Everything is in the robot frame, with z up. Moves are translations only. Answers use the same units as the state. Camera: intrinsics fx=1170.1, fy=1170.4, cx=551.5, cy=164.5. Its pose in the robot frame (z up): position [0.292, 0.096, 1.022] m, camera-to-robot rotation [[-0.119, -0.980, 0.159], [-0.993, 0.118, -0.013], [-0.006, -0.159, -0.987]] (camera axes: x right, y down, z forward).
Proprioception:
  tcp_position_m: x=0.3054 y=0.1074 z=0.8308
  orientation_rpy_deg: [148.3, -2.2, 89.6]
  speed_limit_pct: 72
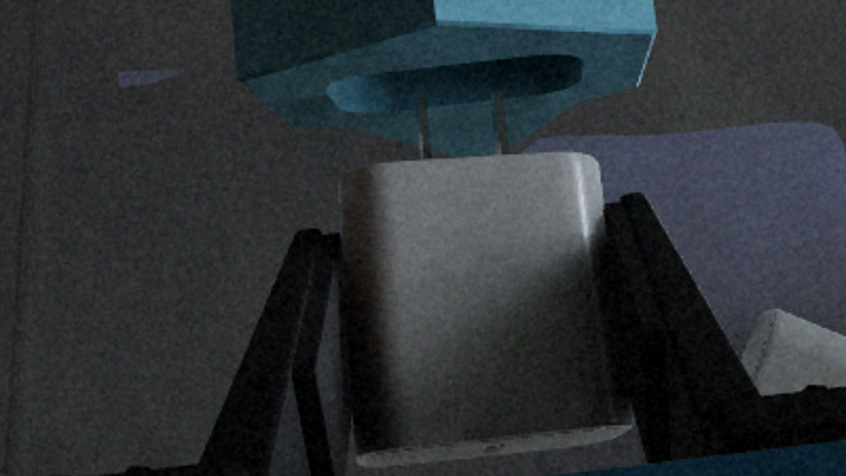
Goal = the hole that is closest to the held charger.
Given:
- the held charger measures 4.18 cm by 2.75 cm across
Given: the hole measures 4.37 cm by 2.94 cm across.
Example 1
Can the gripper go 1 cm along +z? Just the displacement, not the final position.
x=0.0000 y=0.0000 z=0.0100
